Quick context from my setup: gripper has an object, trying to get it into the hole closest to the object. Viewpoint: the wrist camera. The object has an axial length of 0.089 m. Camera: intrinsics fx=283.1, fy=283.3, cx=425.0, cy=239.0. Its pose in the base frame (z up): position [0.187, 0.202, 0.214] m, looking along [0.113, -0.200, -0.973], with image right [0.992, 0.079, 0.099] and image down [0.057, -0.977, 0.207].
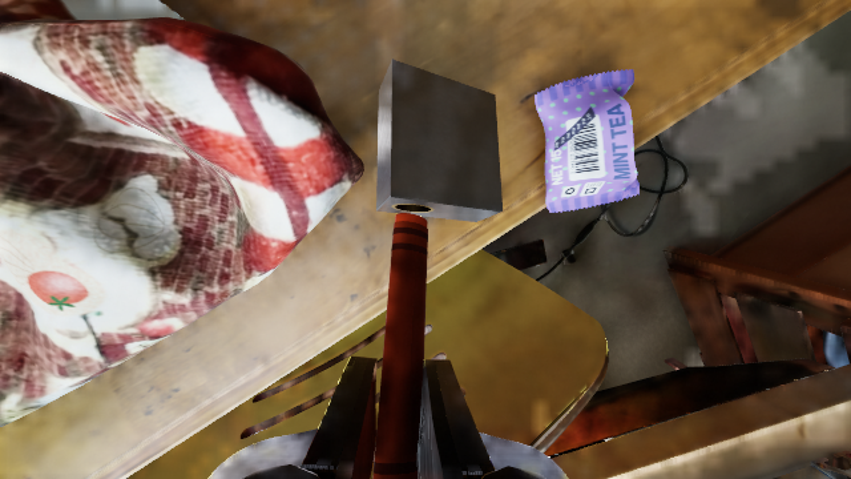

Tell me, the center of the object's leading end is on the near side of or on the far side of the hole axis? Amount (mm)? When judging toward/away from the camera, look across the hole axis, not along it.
3.1 mm to the near side

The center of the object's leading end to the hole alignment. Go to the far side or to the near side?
Far side

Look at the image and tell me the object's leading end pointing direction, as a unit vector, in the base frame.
[0.02, 0.83, -0.56]

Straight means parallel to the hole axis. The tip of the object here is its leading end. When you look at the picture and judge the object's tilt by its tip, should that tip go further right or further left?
The tip should go further left.

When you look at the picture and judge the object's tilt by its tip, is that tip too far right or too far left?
The tip is too far right.

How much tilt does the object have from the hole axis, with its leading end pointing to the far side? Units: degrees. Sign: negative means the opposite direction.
+11

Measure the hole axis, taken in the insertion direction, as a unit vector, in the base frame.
[-0.05, 0.92, -0.39]

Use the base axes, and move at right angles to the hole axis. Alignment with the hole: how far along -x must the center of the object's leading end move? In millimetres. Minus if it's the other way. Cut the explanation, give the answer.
-0.8

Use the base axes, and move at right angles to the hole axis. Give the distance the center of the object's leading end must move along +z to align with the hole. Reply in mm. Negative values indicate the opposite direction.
-2.8

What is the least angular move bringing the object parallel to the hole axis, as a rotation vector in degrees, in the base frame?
[11, 2, 3]
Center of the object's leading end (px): (411, 217)
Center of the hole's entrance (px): (413, 208)
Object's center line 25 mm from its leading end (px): (407, 293)
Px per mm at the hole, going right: 2.9
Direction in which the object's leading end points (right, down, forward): [0.03, -0.92, 0.38]
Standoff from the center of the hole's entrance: 4.2 mm
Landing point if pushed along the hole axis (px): (411, 205)
